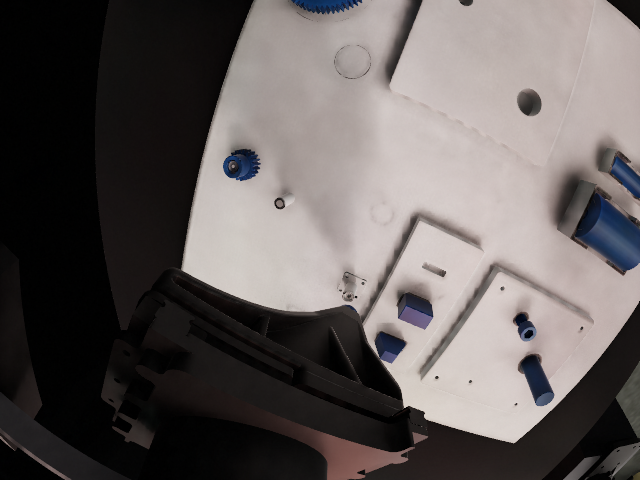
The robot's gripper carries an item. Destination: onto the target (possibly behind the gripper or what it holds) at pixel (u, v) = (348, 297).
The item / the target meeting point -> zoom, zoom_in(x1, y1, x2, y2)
zoom_in(300, 240, 400, 340)
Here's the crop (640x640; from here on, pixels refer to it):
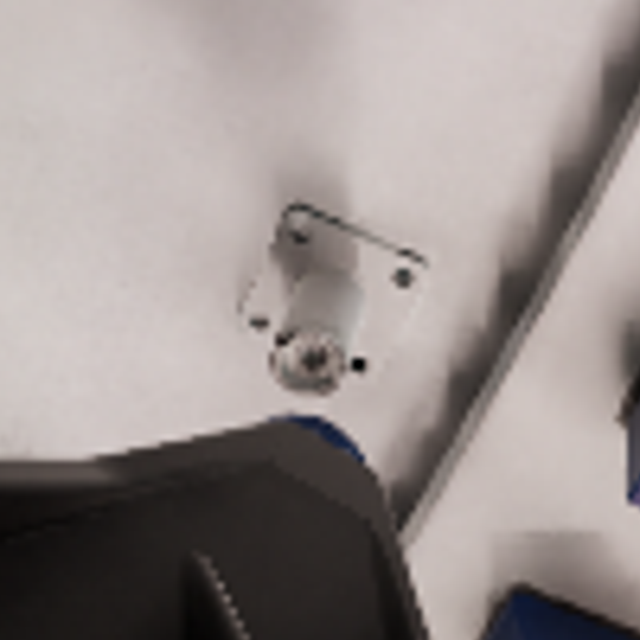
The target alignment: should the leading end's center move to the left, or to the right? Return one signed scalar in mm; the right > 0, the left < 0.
-3.2
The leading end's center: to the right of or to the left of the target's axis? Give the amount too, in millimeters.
Right, 3.2 mm
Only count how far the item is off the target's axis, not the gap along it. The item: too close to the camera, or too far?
Too far
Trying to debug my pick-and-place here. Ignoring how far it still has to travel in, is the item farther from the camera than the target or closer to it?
Farther
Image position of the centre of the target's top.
(308, 365)
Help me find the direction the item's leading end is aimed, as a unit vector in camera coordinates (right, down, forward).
[0.40, -0.17, 0.90]
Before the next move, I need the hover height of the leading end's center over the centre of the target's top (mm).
17.8 mm
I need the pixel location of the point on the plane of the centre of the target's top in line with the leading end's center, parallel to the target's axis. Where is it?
(332, 389)
